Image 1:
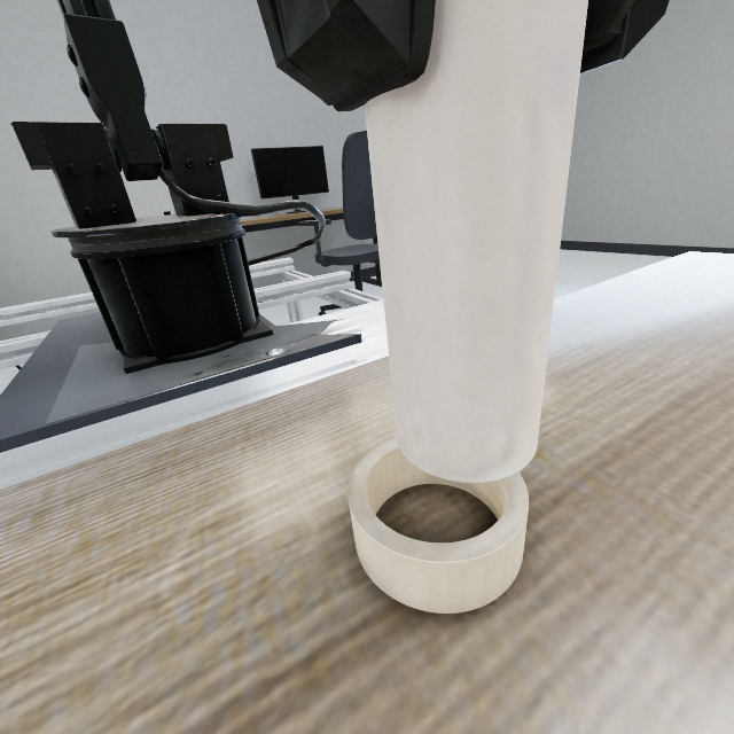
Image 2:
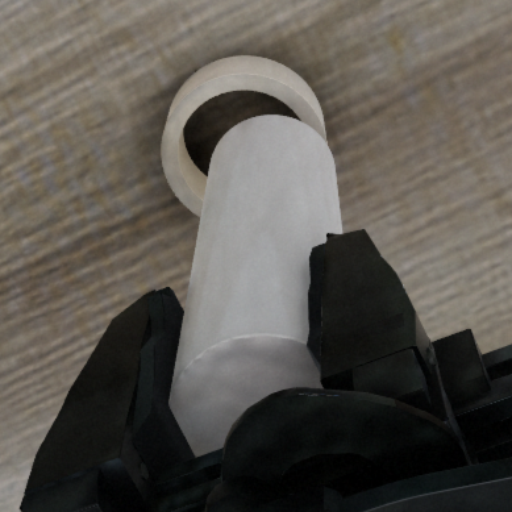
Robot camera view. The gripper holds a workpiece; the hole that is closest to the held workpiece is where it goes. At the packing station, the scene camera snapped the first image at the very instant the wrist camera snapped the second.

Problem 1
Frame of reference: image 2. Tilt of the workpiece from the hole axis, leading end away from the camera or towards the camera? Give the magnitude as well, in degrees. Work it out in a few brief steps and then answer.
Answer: If it were straight, the workpiece would be seen about 23° from end-on
It's seen about 24° from end-on
Its rear end leans 24 - 23 = 1° away from the camera, so its leading end points towards the camera
Answer: 1° towards
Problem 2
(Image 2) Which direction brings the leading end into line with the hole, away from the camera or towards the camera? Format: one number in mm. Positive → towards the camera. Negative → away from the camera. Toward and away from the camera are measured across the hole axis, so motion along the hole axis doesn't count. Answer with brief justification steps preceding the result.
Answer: Image 2: leading end at [272, 173], hole at [244, 153]
Image 1: leading end at [463, 435], hole at [434, 482]
Let g be the gap along the axis, d the offset away from image 2's camera, and s the offset to the right in image 2
s ≈ 6.9 mm
In image 2 it looks 4.1 mm out along the axis: 0.37 g + 0.93 d - 0.03 s = 4.1
In image 1 it looks 10.2 mm out along the axis: 0.73 g - 0.67 d + 0.11 s = 10.2
Solving: g = 12.6 mm, d = -0.4 mm
Answer: -0.4
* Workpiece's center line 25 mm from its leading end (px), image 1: [464, 329]
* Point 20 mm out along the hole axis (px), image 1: [432, 410]
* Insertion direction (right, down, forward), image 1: [0.10, 0.90, 0.42]
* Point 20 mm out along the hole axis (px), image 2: [242, 186]
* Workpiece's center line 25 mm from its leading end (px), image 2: [270, 221]
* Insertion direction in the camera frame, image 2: [0.02, -0.24, 0.97]
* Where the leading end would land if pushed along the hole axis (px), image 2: [272, 153]
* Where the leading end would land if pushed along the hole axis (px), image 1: [463, 478]
